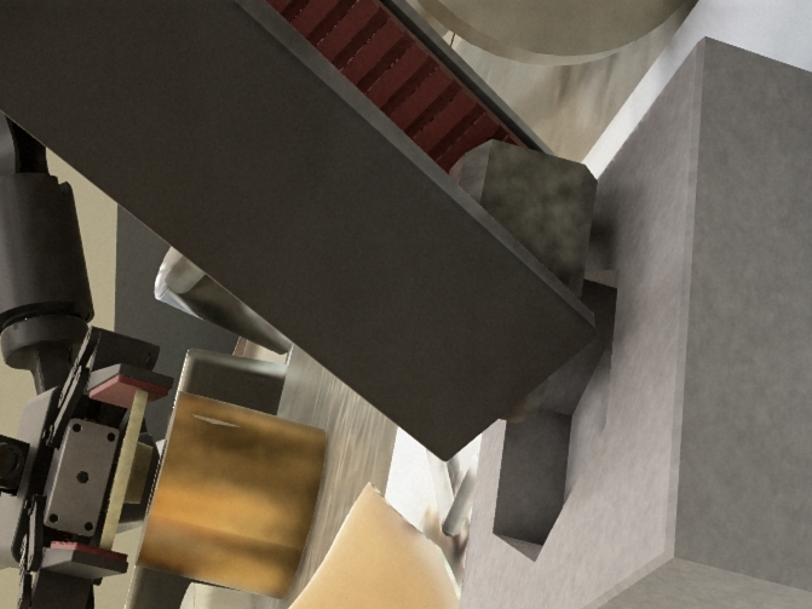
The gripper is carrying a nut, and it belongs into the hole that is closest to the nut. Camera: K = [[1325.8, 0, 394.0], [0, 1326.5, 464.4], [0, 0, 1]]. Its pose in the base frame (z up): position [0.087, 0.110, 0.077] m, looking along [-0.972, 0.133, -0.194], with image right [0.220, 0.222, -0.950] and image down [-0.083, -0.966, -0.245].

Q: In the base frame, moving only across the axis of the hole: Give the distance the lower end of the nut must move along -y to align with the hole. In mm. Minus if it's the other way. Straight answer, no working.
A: 13
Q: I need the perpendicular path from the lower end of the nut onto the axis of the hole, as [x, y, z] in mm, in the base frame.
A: [-1.5, -12.7, 0.0]
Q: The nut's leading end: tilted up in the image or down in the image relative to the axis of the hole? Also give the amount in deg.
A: Up, 1°
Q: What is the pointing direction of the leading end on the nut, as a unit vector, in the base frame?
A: [0.10, 0.00, -0.99]
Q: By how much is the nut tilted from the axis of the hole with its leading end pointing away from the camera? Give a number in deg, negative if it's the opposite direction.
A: -6
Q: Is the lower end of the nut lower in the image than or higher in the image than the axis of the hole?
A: Higher
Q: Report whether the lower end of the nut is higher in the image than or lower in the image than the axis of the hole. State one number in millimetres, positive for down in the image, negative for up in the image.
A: -13
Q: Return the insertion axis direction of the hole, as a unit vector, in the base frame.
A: [0.00, 0.00, -1.00]
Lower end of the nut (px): (553, 301)
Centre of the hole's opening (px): (551, 410)
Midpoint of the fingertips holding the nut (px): (498, 291)
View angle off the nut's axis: 80°
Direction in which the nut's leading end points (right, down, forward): [0.97, 0.24, 0.09]
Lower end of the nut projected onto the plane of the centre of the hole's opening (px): (577, 308)
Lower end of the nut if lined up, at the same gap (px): (527, 403)
